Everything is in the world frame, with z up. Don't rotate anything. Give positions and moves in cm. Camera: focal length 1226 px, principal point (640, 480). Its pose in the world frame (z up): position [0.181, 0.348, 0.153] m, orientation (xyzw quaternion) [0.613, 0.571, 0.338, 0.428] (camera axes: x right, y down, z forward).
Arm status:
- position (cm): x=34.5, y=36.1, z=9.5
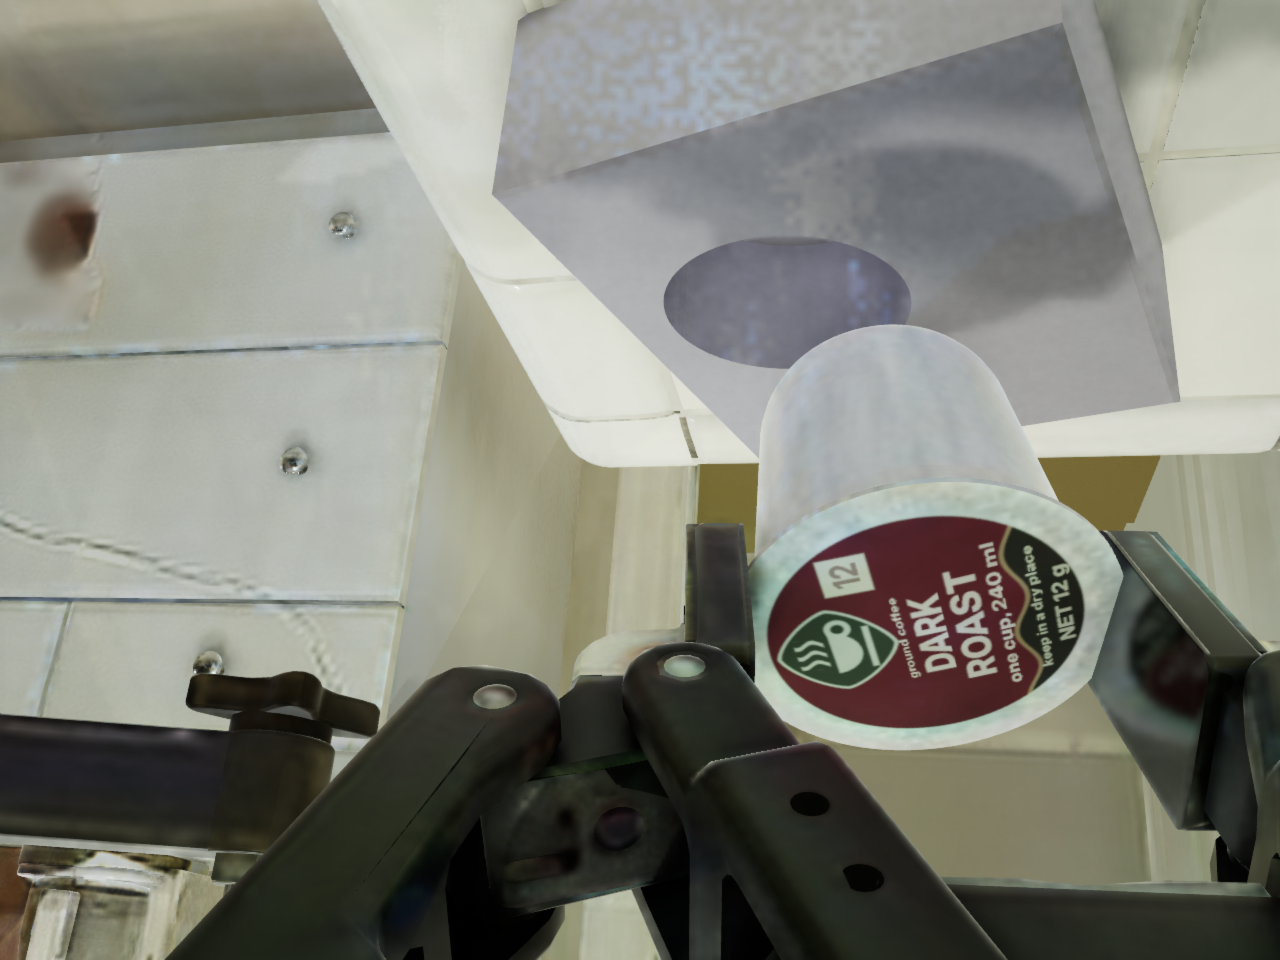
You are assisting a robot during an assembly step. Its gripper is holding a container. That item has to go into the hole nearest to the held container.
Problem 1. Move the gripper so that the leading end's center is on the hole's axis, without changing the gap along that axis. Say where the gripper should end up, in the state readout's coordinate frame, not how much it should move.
x=35.5, y=34.6, z=9.5
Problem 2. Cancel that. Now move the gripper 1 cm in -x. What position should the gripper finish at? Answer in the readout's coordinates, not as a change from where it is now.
x=33.5, y=36.1, z=9.5
